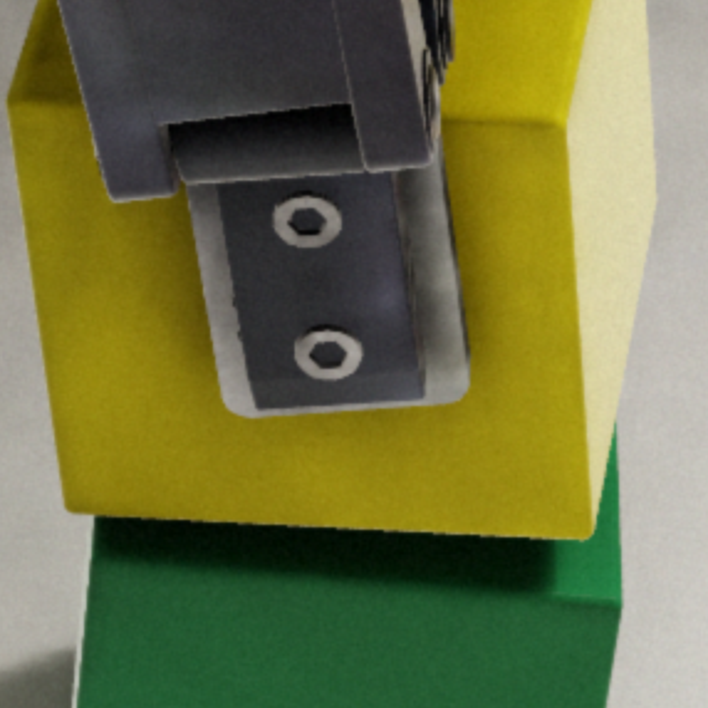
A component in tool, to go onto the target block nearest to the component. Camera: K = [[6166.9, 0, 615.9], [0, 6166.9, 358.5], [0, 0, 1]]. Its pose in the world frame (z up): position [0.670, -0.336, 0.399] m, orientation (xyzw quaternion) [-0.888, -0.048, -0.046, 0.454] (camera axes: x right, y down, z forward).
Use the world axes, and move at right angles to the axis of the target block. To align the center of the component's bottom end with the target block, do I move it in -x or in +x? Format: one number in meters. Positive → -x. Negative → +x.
-0.0002
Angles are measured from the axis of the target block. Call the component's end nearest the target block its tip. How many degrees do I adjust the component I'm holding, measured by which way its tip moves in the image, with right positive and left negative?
-10°
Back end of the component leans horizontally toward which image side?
Left
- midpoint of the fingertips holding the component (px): (366, 223)
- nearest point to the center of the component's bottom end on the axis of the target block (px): (370, 357)
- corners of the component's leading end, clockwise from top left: (158, 179), (658, 201), (593, 545), (61, 518)
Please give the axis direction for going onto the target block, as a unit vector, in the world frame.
[0.00, 0.00, -1.00]
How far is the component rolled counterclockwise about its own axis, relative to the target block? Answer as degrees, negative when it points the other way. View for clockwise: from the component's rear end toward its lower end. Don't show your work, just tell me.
-8
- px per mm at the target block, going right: 10.5
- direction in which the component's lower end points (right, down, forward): [0.05, 0.75, 0.65]
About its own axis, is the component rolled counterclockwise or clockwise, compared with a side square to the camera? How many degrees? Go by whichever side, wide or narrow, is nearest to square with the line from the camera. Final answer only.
clockwise, 13°
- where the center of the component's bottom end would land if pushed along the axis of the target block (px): (359, 419)
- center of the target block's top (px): (362, 421)
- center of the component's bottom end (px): (368, 355)
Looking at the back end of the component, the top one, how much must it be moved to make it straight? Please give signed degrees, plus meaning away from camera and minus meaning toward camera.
+5°
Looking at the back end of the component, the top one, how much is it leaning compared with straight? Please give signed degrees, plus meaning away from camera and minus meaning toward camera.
-5°
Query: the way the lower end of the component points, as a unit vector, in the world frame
[0.17, 0.09, -0.98]
